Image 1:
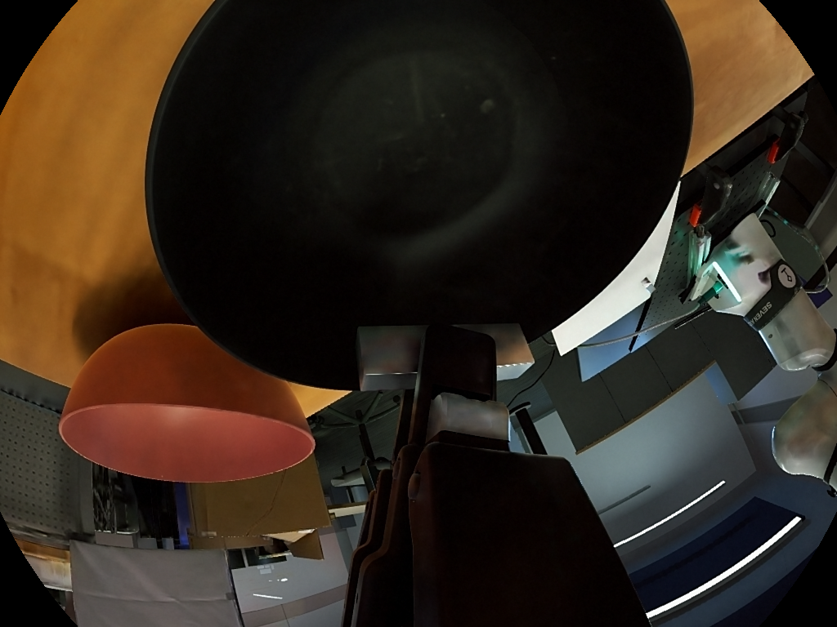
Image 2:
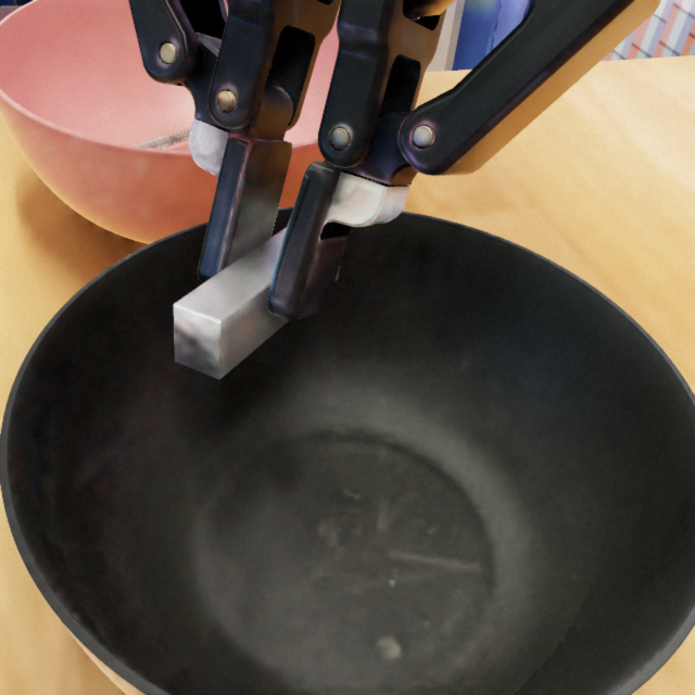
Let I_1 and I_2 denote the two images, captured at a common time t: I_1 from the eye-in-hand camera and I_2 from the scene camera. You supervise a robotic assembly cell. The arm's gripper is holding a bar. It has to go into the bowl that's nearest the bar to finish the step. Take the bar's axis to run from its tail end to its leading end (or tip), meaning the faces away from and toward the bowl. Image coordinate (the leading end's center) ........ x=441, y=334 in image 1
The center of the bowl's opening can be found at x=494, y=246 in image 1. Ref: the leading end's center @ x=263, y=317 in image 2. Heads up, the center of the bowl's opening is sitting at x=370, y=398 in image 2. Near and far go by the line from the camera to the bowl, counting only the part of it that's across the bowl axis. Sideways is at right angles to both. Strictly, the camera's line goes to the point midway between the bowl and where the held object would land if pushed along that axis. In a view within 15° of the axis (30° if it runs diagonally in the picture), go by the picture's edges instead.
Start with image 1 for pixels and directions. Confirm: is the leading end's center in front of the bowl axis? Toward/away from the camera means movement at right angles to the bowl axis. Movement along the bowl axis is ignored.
no
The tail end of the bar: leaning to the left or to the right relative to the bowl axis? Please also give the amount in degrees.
8 degrees left
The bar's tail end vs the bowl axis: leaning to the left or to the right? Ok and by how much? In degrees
8 degrees left
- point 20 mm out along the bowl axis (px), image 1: x=530, y=300
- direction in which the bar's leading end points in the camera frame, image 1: [-0.19, -0.82, 0.54]
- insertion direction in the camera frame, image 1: [-0.32, -0.78, 0.55]
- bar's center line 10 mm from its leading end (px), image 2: x=265, y=284
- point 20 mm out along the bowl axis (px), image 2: x=380, y=338
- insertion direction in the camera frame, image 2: [-0.09, 0.73, 0.68]
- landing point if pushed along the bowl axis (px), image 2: x=263, y=328
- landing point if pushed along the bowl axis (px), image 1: x=437, y=325
